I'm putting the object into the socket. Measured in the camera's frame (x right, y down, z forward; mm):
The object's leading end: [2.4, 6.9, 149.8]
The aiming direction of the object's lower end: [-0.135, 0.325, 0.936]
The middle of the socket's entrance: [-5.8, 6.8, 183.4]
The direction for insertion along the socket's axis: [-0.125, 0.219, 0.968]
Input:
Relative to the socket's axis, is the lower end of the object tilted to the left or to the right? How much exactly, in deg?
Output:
Left, 1°

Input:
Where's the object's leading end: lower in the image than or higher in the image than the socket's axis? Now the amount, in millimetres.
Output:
Lower, 7.5 mm

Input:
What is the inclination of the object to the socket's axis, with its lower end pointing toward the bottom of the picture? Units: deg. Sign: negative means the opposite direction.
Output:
6

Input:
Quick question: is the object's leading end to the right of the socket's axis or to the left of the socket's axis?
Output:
Right
